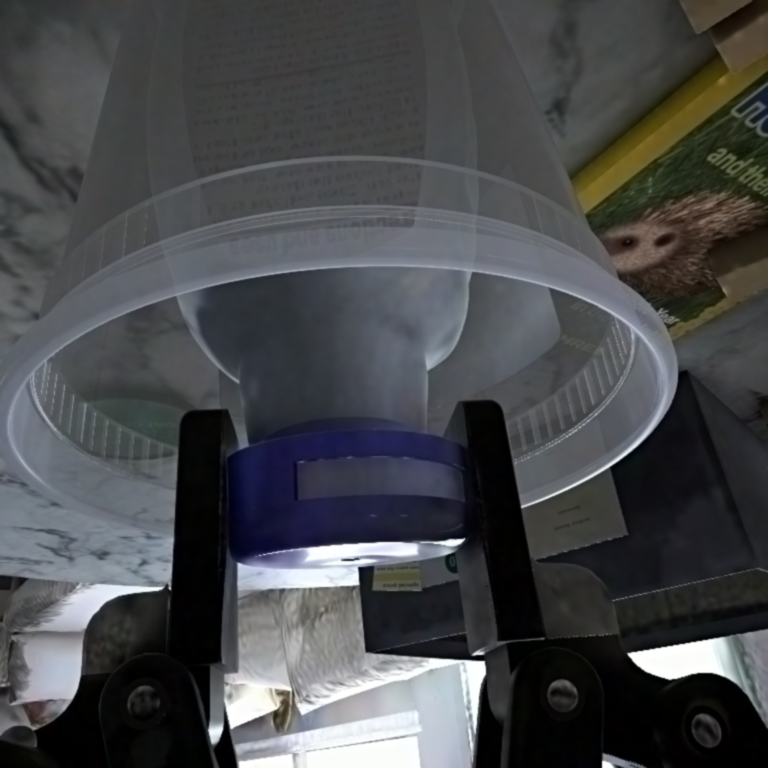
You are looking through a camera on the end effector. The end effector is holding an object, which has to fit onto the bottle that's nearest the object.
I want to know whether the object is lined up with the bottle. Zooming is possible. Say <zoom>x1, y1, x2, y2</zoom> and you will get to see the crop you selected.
<zoom>160, 270, 590, 700</zoom>
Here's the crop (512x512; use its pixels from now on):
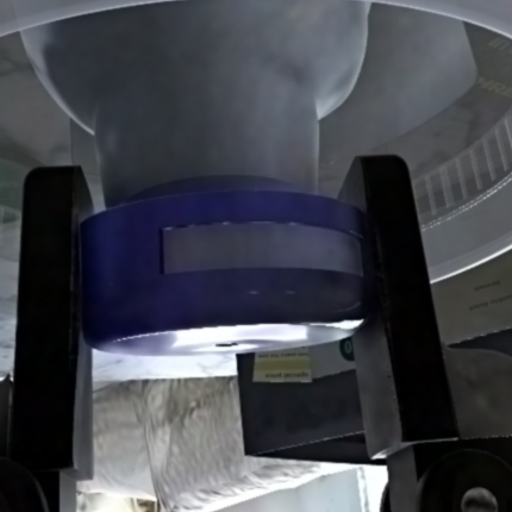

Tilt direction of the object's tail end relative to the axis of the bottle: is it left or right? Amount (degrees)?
2° left

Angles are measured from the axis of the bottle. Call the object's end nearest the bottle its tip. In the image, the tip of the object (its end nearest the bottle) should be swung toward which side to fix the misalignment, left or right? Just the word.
left
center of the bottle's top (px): (213, 220)
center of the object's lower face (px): (221, 229)
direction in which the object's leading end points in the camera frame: [-0.06, -0.94, 0.33]

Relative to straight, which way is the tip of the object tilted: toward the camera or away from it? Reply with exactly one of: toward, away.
toward

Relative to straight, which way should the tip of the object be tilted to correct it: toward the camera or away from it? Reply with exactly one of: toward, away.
away
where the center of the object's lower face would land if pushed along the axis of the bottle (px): (219, 205)

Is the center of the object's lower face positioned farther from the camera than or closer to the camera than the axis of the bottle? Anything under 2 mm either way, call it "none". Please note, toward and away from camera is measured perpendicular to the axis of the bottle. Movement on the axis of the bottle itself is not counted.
closer

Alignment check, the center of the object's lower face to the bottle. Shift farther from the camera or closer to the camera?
farther
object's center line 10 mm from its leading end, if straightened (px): (226, 299)
